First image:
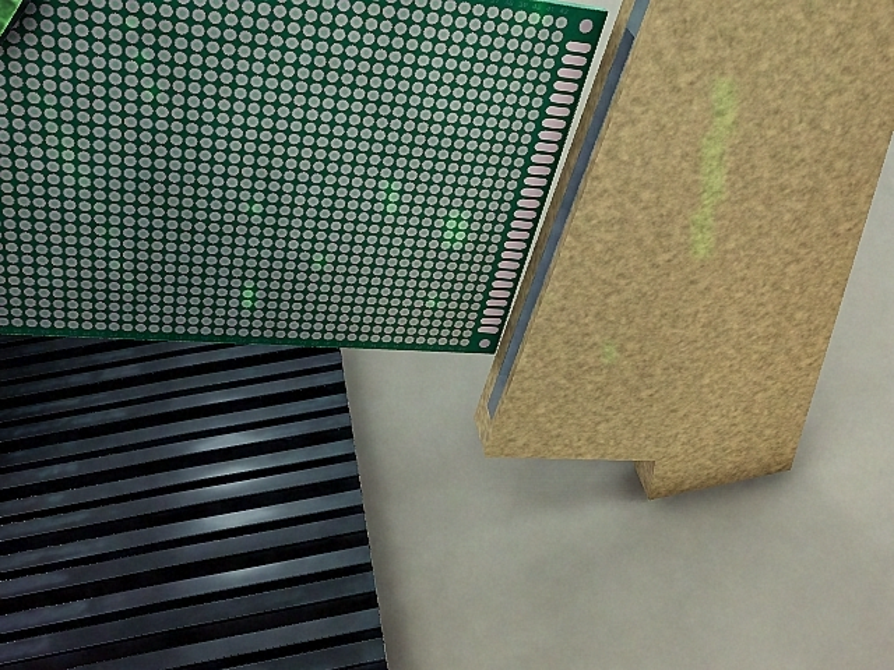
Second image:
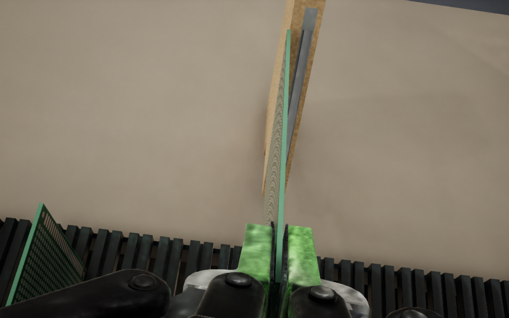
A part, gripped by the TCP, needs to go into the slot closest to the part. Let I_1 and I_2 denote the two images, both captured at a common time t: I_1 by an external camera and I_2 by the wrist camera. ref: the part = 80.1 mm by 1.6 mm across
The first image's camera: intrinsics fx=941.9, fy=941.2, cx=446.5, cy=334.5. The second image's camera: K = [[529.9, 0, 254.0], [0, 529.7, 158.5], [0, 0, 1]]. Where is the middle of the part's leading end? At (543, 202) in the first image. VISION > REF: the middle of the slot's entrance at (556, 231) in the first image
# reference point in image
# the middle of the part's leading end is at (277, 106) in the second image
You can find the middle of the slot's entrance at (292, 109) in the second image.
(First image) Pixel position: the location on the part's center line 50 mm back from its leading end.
(295, 180)
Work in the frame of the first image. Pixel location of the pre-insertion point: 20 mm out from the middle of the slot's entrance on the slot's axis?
(460, 221)
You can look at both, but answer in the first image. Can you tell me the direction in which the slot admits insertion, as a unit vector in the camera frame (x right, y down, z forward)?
[0.95, 0.06, 0.29]
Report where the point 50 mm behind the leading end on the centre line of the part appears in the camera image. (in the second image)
(272, 185)
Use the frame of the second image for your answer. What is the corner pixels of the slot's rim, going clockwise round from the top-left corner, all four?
(302, 29), (312, 30), (284, 173), (276, 172)
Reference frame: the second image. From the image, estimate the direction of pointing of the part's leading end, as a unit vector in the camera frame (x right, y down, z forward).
[0.07, -0.69, 0.72]
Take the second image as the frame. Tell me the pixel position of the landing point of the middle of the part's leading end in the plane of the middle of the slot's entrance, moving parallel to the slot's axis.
(277, 104)
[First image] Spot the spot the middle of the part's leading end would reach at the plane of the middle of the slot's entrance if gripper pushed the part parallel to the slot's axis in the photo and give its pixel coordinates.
(550, 203)
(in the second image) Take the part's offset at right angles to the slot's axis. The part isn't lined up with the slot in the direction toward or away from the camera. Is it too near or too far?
Too near
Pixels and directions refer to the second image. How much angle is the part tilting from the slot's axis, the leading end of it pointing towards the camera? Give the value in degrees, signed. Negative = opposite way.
0.8
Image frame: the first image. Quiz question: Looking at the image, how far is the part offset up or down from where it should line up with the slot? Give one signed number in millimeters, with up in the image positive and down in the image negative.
+5.3 mm
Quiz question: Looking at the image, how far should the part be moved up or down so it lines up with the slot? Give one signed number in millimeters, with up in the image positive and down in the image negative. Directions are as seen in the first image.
-5.3 mm
